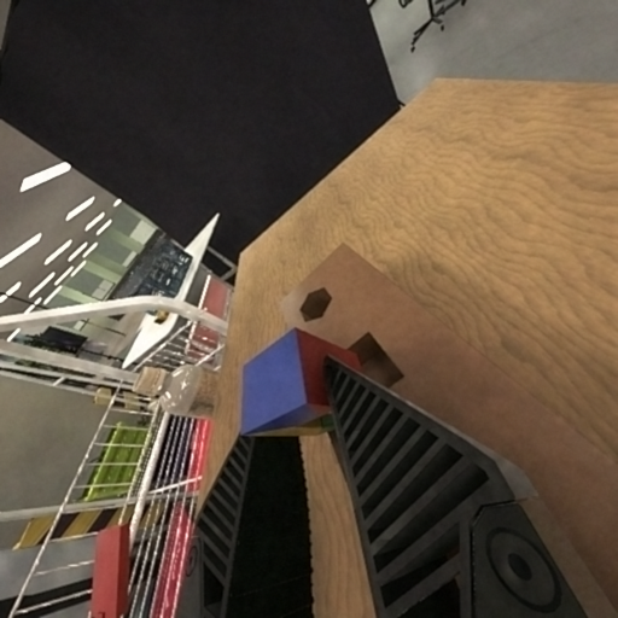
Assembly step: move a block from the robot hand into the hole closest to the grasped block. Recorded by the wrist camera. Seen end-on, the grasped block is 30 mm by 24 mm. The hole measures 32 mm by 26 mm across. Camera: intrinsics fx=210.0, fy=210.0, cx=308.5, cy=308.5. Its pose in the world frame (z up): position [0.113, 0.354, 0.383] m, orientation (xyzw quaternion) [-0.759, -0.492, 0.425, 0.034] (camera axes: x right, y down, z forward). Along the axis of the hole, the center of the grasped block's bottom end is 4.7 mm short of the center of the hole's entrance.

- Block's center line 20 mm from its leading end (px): (303,387)
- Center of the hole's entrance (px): (356,373)
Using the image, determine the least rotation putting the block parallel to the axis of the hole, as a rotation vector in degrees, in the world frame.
[-7, -2, 0]
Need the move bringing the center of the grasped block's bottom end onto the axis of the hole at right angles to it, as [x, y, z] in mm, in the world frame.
[-6.9, 9.4, 0.0]
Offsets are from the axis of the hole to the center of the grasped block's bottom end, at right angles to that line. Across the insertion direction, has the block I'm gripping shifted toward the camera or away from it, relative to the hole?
It has shifted away from the camera.
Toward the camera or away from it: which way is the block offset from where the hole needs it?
Away
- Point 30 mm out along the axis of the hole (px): (316,350)
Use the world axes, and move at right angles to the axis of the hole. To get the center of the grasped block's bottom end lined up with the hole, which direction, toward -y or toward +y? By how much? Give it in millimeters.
+y, 9.4 mm
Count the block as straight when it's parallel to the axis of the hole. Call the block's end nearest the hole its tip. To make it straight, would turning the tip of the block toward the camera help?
No
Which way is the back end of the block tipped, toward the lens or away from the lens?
Away from the lens
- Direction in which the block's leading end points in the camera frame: [0.69, 0.38, 0.62]
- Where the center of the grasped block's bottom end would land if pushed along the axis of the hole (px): (342,396)
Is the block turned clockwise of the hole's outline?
Yes.
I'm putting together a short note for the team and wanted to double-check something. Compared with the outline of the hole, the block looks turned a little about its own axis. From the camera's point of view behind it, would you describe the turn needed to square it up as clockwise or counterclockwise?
Counterclockwise
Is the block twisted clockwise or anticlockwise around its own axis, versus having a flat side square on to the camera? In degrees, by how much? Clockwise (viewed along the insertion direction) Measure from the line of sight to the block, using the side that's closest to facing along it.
Anticlockwise, 28 degrees
